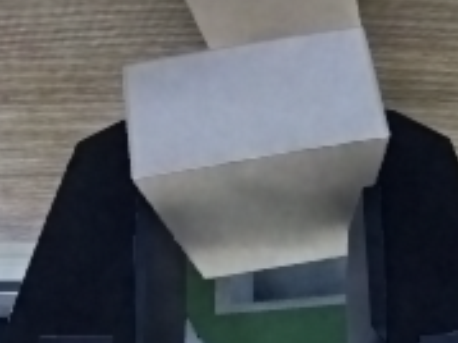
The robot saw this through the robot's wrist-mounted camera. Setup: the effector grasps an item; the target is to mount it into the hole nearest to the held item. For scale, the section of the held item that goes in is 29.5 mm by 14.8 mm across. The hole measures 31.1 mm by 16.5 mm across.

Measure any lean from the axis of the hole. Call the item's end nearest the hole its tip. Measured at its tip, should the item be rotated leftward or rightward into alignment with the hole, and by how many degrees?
Rightward, 11°
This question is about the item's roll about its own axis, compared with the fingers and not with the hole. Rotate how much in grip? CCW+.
-8°
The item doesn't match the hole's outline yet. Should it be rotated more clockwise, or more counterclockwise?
It should be rotated more clockwise.
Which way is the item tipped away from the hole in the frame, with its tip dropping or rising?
rising
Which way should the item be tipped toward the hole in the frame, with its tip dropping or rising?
dropping
